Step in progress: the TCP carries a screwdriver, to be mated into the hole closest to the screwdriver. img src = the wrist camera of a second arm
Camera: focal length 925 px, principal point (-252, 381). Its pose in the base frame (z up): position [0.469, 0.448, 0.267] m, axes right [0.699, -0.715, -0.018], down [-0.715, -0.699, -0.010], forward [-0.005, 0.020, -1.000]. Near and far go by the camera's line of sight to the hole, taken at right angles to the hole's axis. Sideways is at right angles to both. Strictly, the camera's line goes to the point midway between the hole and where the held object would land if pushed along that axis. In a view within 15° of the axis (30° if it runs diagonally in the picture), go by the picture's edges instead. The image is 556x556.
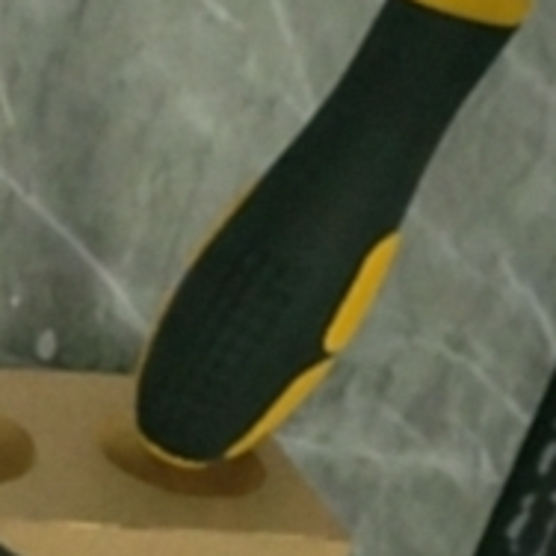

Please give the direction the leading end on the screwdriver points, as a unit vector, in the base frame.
[-0.67, -0.39, -0.63]
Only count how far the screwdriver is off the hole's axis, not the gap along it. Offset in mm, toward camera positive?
3 mm
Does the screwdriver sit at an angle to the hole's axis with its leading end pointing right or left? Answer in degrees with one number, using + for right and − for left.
-11
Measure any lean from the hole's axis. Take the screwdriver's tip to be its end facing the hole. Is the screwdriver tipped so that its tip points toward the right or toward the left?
Its tip points toward the left.
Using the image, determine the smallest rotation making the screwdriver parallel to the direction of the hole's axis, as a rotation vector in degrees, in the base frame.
[-9, 3, 7]
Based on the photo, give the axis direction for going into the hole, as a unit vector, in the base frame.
[-0.64, -0.56, -0.52]
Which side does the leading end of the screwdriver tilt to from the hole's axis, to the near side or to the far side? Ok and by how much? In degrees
far side, 3°
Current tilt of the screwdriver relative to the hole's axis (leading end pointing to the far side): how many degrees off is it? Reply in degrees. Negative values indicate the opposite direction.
3
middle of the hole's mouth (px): (177, 451)
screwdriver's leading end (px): (173, 443)
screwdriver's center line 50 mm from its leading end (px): (294, 254)
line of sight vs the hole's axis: 59°
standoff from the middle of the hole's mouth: 3 mm
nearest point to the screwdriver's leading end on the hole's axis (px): (181, 440)
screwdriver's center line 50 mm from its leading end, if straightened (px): (242, 234)
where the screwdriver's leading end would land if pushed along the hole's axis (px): (169, 455)
